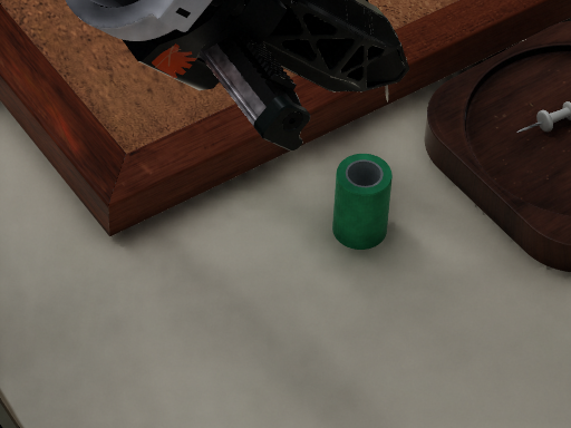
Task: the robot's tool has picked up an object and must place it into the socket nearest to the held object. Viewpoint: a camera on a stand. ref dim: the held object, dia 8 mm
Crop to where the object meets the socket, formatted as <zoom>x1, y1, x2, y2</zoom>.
<zoom>300, 60, 450, 210</zoom>
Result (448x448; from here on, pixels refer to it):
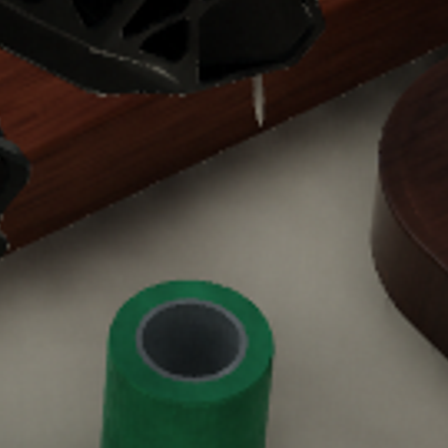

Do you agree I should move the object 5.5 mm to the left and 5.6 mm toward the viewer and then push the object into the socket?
No. Tilt the object's rear end 6° to the right, pivoting on its leading end. Then make that move, and guide it straight in.
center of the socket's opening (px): [191, 340]
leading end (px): [260, 125]
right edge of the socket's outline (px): [240, 344]
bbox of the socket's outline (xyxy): [141, 303, 240, 377]
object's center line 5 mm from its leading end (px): [258, 92]
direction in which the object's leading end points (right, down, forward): [0.08, 0.67, 0.73]
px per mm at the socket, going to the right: 8.9
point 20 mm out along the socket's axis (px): [201, 217]
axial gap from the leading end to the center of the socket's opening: 29.2 mm
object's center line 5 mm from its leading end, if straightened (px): [263, 93]
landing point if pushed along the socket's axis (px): [243, 307]
